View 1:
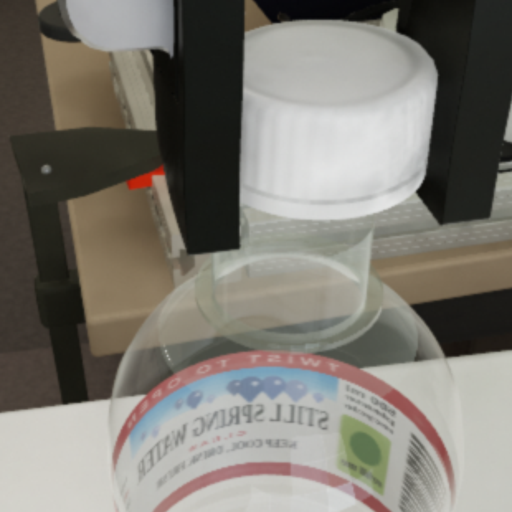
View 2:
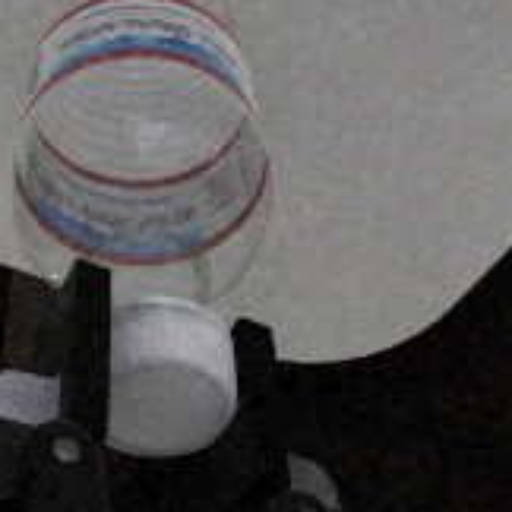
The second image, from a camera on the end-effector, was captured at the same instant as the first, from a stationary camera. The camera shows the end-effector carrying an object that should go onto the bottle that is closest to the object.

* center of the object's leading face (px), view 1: [316, 161]
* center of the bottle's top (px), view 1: [288, 284]
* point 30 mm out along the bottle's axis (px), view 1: [295, 112]
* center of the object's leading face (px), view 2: [155, 351]
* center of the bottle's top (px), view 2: [142, 284]
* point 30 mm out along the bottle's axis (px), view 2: [143, 391]
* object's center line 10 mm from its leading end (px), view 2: [156, 391]
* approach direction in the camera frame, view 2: [0.03, -0.76, 0.65]
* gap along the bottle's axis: 26 mm
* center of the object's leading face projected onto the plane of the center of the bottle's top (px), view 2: [153, 258]
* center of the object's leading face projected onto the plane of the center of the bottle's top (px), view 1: [307, 312]

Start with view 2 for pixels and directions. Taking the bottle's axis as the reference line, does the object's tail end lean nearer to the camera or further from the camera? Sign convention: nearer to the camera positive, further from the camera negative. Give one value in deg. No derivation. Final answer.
+1

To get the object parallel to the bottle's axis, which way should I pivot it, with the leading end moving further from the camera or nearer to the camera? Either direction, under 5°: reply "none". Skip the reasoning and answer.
none

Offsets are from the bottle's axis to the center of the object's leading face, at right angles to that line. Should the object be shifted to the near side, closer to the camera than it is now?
No

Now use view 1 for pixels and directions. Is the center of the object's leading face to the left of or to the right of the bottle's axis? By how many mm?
3 mm right

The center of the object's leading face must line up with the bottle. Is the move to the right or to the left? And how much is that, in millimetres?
3 mm left

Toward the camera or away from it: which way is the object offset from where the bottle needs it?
Toward

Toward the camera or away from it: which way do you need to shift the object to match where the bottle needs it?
Away
